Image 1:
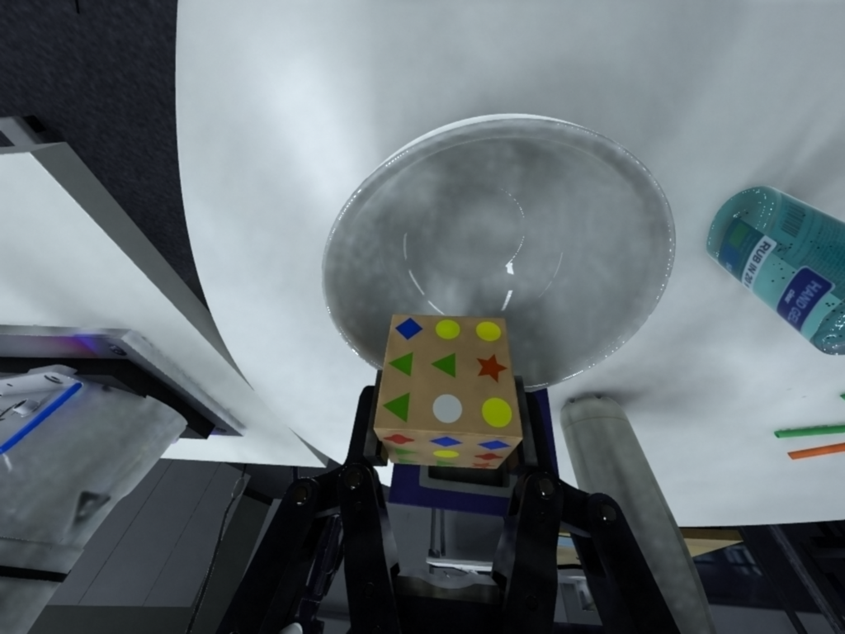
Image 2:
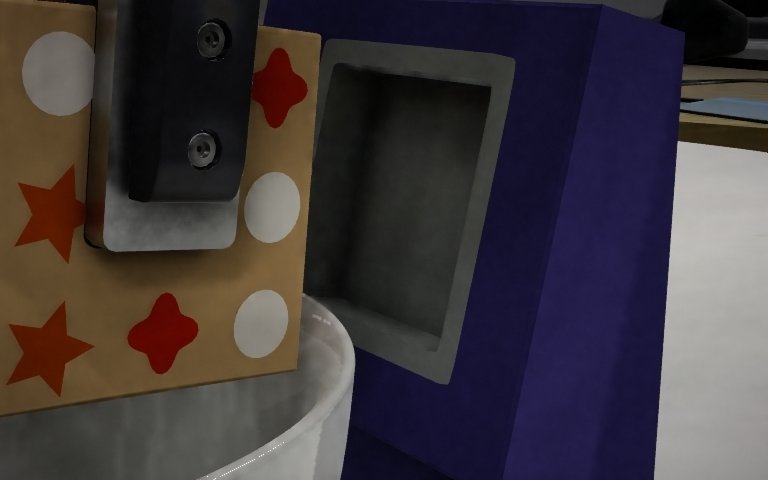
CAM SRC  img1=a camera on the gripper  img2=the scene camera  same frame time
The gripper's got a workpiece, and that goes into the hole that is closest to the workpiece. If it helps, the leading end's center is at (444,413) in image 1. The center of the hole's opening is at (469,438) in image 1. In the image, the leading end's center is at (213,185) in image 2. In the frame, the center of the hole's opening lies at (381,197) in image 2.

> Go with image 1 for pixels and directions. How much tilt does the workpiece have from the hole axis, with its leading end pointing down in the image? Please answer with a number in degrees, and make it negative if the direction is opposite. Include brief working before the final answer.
Leading end at (444,413)
50 mm back along its center line: (446,370)
If it were straight, that would be at (462,384)
The difference has a component of 14.7 px up in the image
At about 2.31 px/mm, that's 14.7 / 2.31 = 6.4 mm
Its rear end leans asin(6.4 / 50) = 7° that way, so its leading end points down in the image
Answer: 7
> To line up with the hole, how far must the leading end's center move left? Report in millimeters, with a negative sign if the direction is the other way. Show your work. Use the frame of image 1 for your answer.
Leading end at (444,413), hole at (469,438)
Gap along the axis ≈ 59.7 mm
Pushed straight in, it lands at (432,432)
Its miss has a component of 37.2 px left
Scale that way ≈ 1.34 px/mm
Offset = 37.2 / 1.34 = 27.8 mm
Answer: -27.8
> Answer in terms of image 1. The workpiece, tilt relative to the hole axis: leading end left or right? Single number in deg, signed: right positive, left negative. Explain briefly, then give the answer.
Leading end at (444,413)
50 mm back along its center line: (446,370)
If it were straight, that would be at (462,384)
The difference has a component of 15.1 px left
At about 2.37 px/mm, that's 15.1 / 2.37 = 6.4 mm
Its rear end leans asin(6.4 / 50) = 7° that way, so its leading end points right
Answer: 7
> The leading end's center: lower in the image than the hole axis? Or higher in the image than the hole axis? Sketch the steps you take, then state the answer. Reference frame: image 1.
Leading end at (444,413), hole at (469,438)
Gap along the axis ≈ 59.7 mm
Pushed straight in, it lands at (432,432)
Its miss has a component of 4.9 px up in the image
Scale that way ≈ 1.45 px/mm
Offset = 4.9 / 1.45 = 3.4 mm
Answer: higher
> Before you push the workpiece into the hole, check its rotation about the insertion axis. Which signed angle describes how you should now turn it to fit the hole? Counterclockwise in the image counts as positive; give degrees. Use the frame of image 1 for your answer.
-3°
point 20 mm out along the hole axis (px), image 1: (476,433)
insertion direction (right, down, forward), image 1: [-0.08, 0.53, 0.85]
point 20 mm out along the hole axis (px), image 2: (309,186)
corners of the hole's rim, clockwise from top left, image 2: (333,61), (494,80), (438,355), (289,292)
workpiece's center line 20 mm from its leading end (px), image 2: (114,187)
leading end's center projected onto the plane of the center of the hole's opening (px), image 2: (462,221)
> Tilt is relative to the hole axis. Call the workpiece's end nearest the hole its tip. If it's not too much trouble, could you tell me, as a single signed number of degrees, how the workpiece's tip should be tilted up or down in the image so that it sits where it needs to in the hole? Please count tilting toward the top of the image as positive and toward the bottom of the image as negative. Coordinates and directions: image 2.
-7°
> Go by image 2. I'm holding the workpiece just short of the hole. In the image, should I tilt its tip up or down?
Down
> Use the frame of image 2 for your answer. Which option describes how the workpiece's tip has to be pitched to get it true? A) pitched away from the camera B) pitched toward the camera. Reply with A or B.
B
